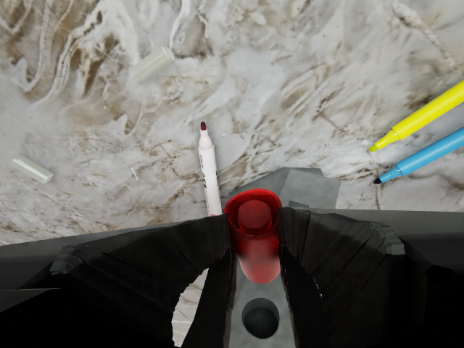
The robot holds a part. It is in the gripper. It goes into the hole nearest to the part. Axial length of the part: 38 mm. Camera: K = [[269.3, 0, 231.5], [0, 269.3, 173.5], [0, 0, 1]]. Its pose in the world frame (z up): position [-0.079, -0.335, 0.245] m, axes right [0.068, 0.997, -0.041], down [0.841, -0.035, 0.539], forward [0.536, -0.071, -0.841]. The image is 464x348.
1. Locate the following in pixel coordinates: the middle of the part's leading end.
[261, 263]
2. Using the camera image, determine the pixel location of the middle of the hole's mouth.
[260, 316]
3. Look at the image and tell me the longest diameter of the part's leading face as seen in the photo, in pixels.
40
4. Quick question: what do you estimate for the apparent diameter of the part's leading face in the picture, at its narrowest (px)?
39
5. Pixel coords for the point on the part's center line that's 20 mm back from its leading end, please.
[257, 239]
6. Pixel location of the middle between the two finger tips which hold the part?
[256, 229]
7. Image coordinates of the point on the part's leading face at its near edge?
[261, 283]
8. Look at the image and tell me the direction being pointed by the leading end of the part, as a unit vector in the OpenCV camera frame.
[0.14, 0.64, 0.75]
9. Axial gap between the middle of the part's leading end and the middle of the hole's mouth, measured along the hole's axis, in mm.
64 mm
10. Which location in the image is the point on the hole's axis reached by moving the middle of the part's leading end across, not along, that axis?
[260, 262]
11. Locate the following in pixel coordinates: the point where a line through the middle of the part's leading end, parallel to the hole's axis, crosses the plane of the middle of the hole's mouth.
[261, 317]
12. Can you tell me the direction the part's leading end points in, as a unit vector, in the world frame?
[0.95, 0.06, -0.29]
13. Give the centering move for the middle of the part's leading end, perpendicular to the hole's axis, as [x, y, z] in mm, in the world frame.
[-0.1, -0.1, -0.4]
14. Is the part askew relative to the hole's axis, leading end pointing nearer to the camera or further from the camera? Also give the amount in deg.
5° further
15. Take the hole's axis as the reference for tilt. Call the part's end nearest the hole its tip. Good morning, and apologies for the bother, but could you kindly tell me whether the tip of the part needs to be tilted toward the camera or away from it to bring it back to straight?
Toward
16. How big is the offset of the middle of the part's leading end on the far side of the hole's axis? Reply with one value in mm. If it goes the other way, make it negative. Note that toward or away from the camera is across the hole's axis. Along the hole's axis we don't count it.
0
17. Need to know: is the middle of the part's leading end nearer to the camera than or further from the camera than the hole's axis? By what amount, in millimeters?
0 mm
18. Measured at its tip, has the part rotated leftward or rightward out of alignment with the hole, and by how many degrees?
Rightward, 3°
